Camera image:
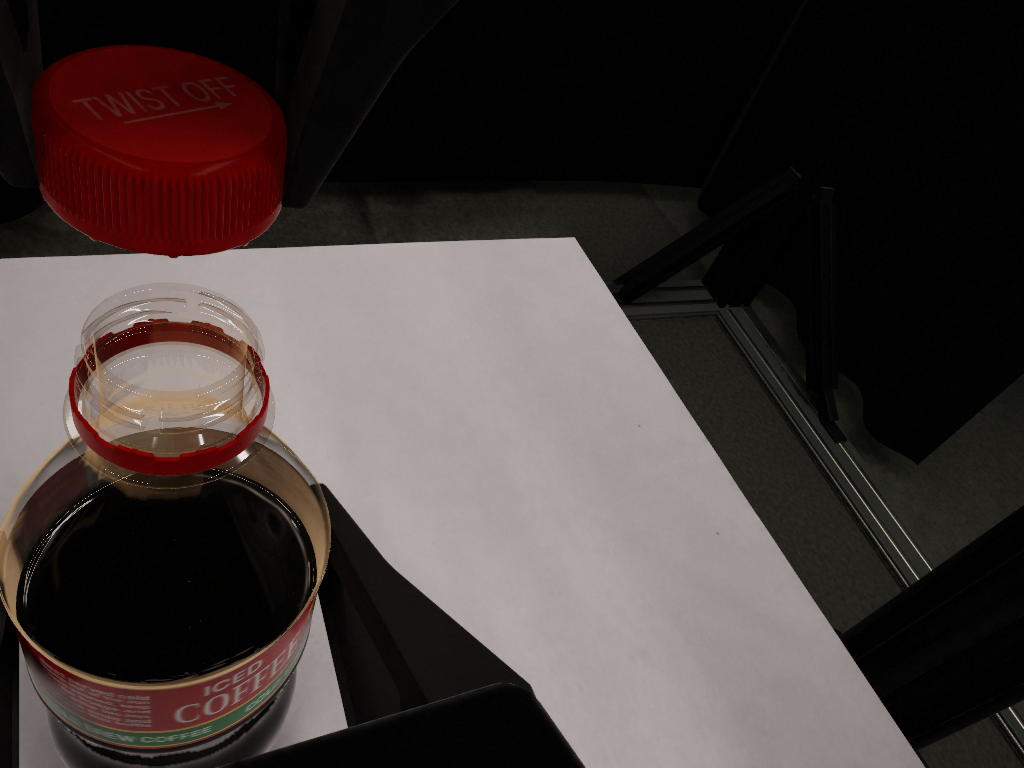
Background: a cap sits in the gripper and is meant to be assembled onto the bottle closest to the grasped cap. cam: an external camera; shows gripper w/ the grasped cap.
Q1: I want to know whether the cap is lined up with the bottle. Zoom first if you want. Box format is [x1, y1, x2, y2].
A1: [0, 80, 420, 500]
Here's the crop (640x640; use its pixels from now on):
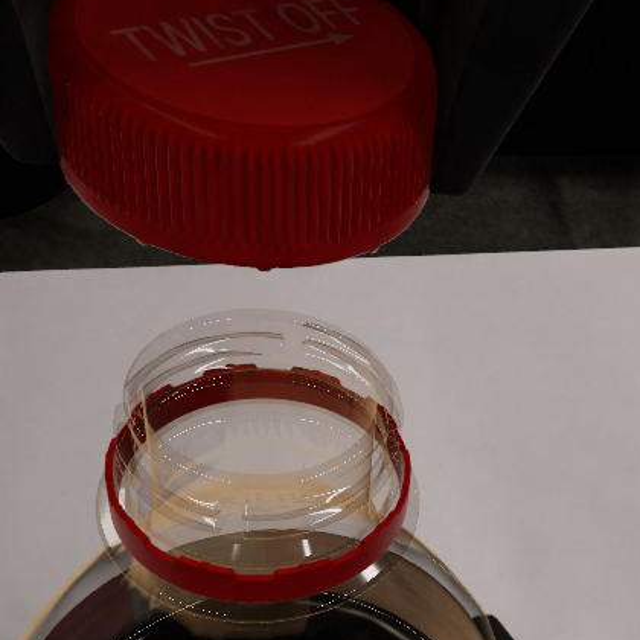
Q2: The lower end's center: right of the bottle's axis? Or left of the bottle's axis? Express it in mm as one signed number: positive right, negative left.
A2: 0
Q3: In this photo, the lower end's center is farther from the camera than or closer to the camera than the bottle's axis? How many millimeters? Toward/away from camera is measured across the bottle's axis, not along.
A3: farther, 4 mm
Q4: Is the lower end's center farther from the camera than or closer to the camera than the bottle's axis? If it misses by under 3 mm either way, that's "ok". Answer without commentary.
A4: farther
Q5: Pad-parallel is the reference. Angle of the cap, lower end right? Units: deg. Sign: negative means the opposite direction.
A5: 0
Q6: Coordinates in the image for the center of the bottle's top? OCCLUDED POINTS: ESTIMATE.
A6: (263, 390)
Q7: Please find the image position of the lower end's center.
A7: (254, 160)
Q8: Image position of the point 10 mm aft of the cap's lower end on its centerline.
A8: (253, 59)
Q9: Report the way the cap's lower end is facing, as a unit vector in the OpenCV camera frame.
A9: [-0.30, 0.65, 0.70]
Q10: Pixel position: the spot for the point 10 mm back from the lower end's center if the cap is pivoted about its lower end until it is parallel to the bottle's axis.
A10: (252, 59)
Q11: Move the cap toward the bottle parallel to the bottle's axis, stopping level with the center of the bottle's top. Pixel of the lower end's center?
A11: (258, 359)
